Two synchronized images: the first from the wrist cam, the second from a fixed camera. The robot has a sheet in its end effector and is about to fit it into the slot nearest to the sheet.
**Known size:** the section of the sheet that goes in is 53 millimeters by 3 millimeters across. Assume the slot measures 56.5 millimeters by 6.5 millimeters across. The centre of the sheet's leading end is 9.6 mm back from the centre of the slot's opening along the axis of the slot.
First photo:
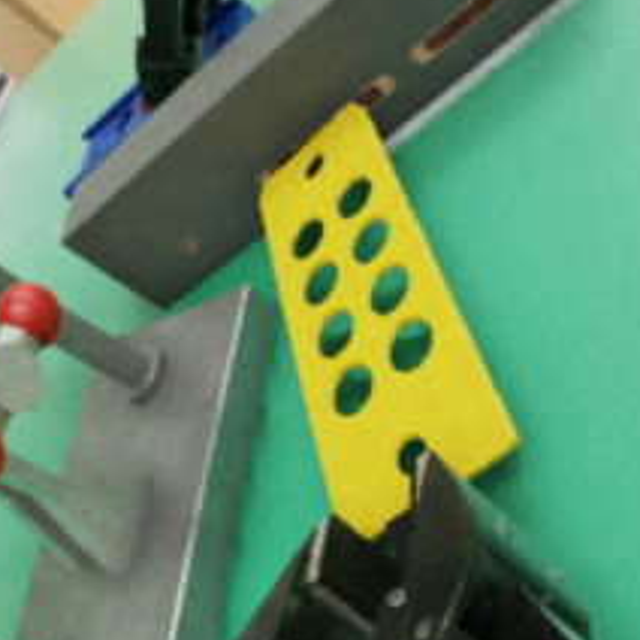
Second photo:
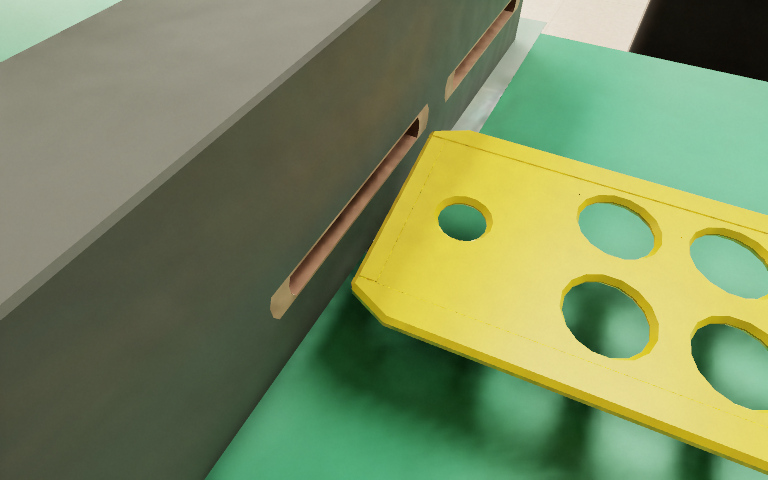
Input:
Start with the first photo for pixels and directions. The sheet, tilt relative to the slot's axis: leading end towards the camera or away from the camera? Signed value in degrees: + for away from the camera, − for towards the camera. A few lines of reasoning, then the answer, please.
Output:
If it were straight, the sheet would be seen about 36° from end-on
It's seen about 36° from end-on
Its back end leans 36 - 36 = 0°
Answer: 0

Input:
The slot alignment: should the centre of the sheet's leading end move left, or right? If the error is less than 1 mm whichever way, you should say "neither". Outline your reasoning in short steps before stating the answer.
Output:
Leading end at (307, 145), slot at (324, 134)
Gap along the axis ≈ 9.6 mm
Pushed straight in, it lands at (306, 130)
Its miss has a component of 17.4 px left
Scale that way ≈ 2.67 px/mm
Offset = 17.4 / 2.67 = 6.5 mm
Answer: Right

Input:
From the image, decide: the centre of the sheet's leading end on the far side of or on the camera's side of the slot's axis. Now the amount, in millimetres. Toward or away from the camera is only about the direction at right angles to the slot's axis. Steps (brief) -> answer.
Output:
The first photo: leading end at (307, 145), slot at (324, 134)
The second photo: leading end at (395, 200), slot at (364, 195)
Let g be the gap along the axis, d the offset away from the first photo's camera, and s the offset to the right in the first photo
s ≈ -6.5 mm
In the first photo it looks 3.4 mm out along the axis: 0.58 g + 0.81 d + 0.02 s = 3.4
In the second photo it looks 6.3 mm out along the axis: 0.92 g + 0.07 d + 0.38 s = 6.3
Solving: g = 9.7 mm, d = -2.6 mm
Answer: Camera's side, 2.6 mm

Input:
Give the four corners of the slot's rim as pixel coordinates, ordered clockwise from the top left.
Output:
(266, 172), (374, 83), (386, 93), (278, 181)

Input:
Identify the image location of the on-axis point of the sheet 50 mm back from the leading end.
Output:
(336, 234)

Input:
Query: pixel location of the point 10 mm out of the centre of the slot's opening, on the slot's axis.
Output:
(326, 150)

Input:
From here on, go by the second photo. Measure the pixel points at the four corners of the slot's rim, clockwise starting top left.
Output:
(419, 115), (418, 135), (293, 299), (287, 280)

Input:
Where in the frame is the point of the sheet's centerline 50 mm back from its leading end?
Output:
(653, 284)

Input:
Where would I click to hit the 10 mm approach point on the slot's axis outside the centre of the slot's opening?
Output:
(404, 210)

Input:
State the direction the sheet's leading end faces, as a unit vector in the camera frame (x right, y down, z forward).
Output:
[-0.93, -0.32, 0.20]

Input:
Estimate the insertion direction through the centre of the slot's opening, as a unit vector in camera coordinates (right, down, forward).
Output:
[-0.88, -0.36, 0.31]

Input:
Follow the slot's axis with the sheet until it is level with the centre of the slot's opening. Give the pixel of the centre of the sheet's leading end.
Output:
(354, 184)
